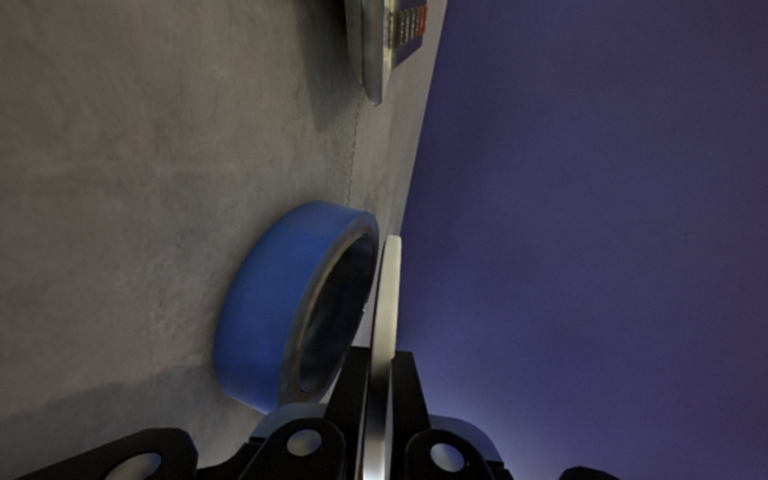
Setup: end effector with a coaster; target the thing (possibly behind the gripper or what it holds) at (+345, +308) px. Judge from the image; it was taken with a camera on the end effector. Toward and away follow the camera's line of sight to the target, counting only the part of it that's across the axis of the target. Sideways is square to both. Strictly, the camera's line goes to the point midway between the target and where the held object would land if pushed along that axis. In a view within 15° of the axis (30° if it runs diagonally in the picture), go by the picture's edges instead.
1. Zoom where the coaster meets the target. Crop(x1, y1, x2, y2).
crop(150, 70, 560, 480)
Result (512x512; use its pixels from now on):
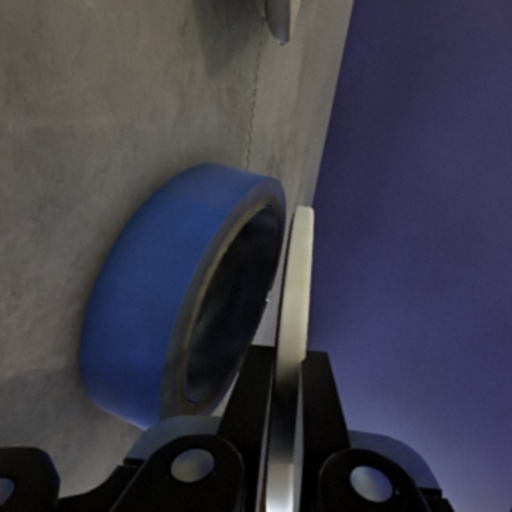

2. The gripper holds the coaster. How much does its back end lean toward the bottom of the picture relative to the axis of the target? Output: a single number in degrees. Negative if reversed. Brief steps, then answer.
Leading end at (284, 334)
10 mm back along its center line: (309, 336)
If it were straight, that would be at (308, 342)
The difference has a component of 6.1 px toward the top of the picture
At about 2.7 px/mm, that's 6.1 / 2.7 = 2.3 mm
Its back end leans asin(2.3 / 10) = 13° that way, so its leading end points toward the bottom of the picture
Answer: -13

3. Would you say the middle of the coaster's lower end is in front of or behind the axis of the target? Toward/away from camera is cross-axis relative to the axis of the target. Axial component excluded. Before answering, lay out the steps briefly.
Leading end at (284, 334), target at (244, 298)
Gap along the axis ≈ 17.8 mm
Pushed straight on, it lands at (244, 319)
Its miss has a component of 7.4 px away from the viewer
Scale that way ≈ 0.64 px/mm
Offset = 7.4 / 0.64 = 11.6 mm
Answer: behind

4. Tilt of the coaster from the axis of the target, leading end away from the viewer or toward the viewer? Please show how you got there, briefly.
If it were straight, the coaster would be seen about 83° from end-on
It's seen about 87° from end-on
Its back end leans 87 - 83 = 4° away from the viewer, so its leading end points toward the viewer
Answer: toward

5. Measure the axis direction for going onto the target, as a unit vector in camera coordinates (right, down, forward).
[-0.94, -0.26, 0.21]

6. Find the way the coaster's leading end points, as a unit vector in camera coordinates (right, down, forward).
[-1.00, -0.08, 0.06]
